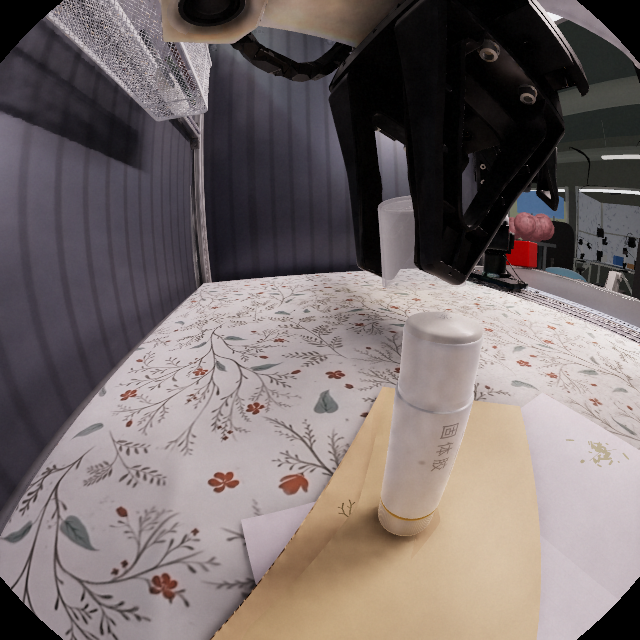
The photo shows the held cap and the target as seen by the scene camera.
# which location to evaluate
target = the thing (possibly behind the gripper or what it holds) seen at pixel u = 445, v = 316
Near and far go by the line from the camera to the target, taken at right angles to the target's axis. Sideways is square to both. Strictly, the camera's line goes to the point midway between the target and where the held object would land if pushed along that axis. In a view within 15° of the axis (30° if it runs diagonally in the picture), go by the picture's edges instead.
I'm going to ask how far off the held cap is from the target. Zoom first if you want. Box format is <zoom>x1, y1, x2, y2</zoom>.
<zoom>360, 230, 520, 390</zoom>
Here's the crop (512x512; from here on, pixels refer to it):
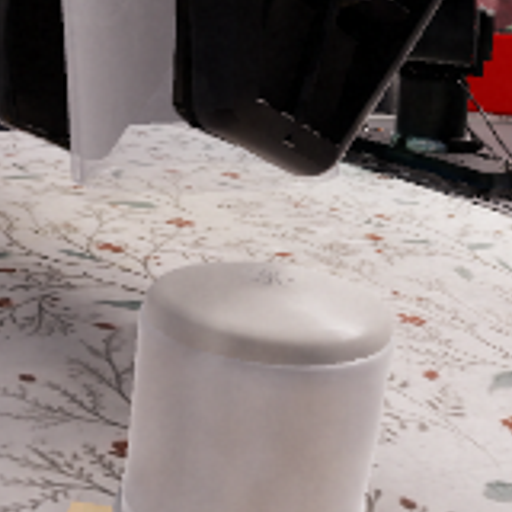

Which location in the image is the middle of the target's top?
(272, 277)

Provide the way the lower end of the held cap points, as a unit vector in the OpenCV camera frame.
[0.09, 0.97, 0.21]

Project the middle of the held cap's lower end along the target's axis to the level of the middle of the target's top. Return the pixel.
(201, 244)

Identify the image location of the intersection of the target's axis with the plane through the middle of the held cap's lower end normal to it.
(278, 200)

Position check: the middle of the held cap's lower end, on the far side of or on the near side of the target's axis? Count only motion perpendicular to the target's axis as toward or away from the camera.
Far side

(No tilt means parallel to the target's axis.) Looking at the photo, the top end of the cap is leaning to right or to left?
left

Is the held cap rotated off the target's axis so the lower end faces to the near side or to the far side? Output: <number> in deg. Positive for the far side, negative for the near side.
-4

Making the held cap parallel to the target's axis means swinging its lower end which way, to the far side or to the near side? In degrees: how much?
4° to the far side
